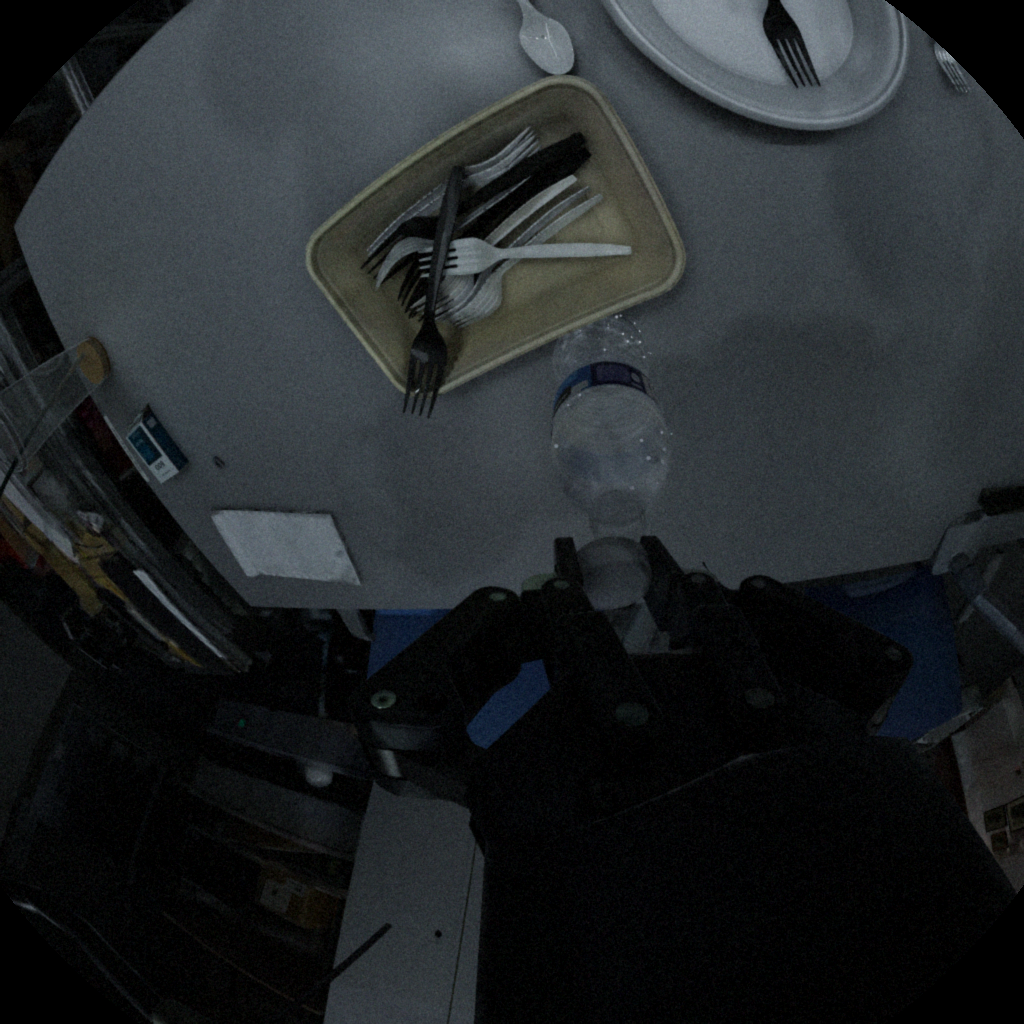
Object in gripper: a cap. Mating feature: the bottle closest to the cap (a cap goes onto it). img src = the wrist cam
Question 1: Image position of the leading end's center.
(608, 562)
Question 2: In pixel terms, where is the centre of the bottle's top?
(618, 527)
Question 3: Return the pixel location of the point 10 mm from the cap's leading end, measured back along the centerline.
(612, 583)
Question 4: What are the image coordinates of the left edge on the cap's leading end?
(570, 567)
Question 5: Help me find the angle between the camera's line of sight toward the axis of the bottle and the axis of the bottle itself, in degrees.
45.1°
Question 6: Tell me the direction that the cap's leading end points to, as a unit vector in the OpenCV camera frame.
[0.01, -0.68, 0.73]
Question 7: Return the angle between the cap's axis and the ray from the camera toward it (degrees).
50.6°
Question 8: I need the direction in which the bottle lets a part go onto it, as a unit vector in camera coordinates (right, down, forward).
[0.12, -0.68, 0.72]
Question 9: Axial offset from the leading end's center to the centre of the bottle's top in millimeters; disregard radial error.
20 mm
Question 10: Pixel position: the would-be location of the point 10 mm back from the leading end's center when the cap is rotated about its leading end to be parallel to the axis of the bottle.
(609, 583)
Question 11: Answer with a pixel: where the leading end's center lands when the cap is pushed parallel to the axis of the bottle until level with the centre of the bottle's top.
(607, 524)
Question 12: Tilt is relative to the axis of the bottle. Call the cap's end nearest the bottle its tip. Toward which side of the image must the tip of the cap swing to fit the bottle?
Right
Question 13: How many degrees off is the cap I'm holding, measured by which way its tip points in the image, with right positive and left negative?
-6.5°
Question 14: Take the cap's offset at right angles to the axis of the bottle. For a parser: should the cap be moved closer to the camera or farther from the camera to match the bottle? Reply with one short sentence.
It should be moved farther from the camera.
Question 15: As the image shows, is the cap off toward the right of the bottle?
No
